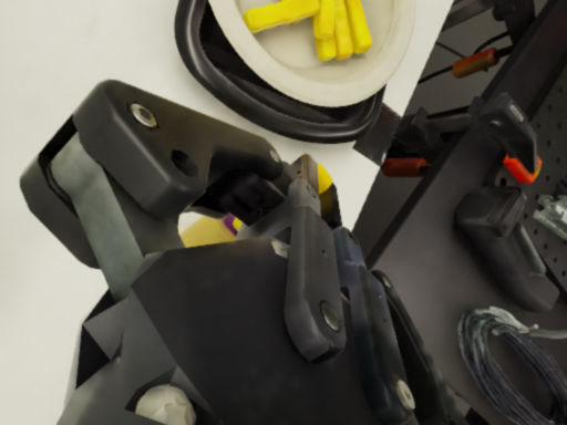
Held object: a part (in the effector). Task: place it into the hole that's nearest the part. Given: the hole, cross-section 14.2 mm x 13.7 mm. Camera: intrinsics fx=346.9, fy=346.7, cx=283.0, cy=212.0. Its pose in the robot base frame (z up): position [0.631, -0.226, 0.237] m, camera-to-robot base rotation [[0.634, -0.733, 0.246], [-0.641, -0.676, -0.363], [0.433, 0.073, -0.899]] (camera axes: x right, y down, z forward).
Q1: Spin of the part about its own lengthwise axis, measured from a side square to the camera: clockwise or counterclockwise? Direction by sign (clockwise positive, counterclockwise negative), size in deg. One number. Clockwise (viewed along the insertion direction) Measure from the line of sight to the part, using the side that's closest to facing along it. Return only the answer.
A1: -16
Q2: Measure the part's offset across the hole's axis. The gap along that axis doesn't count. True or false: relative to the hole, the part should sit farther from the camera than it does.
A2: True
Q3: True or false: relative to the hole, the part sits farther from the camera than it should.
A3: False
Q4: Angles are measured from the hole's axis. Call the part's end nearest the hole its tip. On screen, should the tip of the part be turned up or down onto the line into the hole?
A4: down
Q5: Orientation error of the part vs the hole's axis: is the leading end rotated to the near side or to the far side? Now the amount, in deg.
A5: 12° to the far side
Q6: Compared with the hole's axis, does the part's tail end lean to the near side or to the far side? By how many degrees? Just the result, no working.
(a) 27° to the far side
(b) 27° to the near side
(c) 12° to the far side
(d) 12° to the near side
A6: d
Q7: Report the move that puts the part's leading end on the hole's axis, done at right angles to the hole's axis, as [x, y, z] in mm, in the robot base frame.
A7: [3.4, 0.3, -5.0]
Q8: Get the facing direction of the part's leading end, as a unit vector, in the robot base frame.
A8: [-0.67, 0.00, -0.74]
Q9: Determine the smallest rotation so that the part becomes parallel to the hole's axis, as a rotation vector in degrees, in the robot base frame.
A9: [0, 13, 0]
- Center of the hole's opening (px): (234, 226)
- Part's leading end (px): (240, 227)
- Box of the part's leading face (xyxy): [229, 213, 251, 241]
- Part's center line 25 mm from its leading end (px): (277, 205)
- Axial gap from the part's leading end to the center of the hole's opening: 4.9 mm
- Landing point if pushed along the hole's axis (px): (233, 232)
